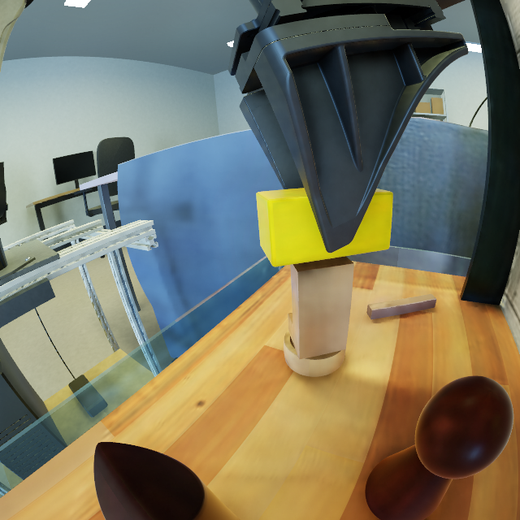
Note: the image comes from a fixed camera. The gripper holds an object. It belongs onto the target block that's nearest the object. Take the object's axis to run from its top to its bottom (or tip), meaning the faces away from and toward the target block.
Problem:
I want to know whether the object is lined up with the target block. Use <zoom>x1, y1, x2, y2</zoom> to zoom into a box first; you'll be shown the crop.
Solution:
<zoom>240, 140, 430, 330</zoom>
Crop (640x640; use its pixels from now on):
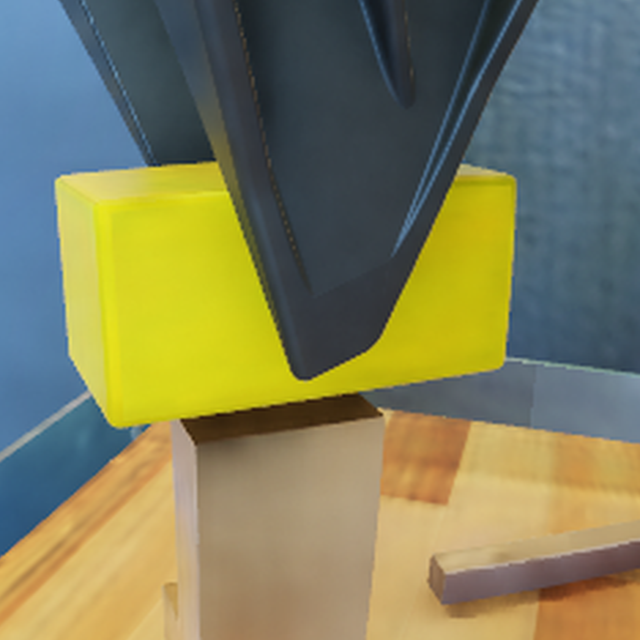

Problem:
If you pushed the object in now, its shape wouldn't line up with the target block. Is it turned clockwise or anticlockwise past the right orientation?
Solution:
It's turned anticlockwise past it.

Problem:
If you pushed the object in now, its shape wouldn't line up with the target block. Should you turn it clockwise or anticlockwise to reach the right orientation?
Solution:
Turn it clockwise.

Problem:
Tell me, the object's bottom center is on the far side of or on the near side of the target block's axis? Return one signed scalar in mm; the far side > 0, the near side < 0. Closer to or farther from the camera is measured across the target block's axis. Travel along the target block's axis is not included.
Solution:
-0.4

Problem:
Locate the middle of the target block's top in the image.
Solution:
(276, 408)

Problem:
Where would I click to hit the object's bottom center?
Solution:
(286, 363)

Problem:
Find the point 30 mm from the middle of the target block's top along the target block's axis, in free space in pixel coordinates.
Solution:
(273, 209)

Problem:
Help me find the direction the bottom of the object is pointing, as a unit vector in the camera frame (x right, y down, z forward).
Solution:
[0.08, 0.92, 0.38]

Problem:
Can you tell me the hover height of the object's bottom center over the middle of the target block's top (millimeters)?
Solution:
7.3 mm
